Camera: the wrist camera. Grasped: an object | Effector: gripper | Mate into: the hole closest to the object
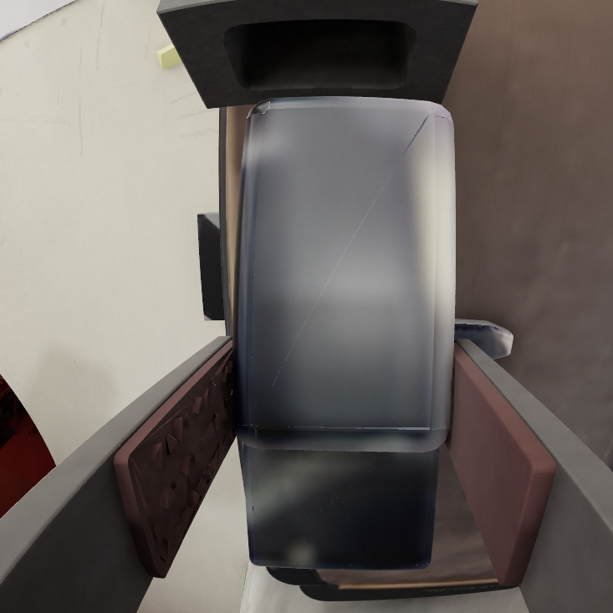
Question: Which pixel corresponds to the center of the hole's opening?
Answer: (320, 56)
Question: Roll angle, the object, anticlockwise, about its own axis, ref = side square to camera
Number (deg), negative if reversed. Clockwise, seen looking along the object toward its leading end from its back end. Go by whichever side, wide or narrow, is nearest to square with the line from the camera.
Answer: 1
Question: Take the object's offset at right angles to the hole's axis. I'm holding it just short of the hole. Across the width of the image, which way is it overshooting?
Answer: To the right.
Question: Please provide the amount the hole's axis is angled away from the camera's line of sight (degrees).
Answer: 47 degrees
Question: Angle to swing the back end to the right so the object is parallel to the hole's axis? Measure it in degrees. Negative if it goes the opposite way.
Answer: 0
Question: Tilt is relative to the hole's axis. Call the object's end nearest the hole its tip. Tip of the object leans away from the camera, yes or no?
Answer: No
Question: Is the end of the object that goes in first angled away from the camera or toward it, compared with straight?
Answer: toward
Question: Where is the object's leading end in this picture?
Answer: (350, 117)
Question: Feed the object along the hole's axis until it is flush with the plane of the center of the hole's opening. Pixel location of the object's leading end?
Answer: (352, 58)
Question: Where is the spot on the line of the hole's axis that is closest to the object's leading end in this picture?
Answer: (315, 115)
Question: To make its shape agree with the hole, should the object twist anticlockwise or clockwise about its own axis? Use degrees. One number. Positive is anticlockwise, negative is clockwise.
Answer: -1
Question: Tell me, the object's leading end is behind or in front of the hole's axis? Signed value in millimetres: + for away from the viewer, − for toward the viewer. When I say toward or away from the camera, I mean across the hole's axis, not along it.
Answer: 0.4
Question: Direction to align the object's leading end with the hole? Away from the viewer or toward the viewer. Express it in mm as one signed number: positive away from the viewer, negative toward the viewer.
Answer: -0.4
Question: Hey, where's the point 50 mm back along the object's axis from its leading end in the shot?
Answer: (343, 324)
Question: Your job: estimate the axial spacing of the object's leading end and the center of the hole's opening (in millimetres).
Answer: 20.2 mm
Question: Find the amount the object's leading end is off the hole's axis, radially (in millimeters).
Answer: 8.2 mm
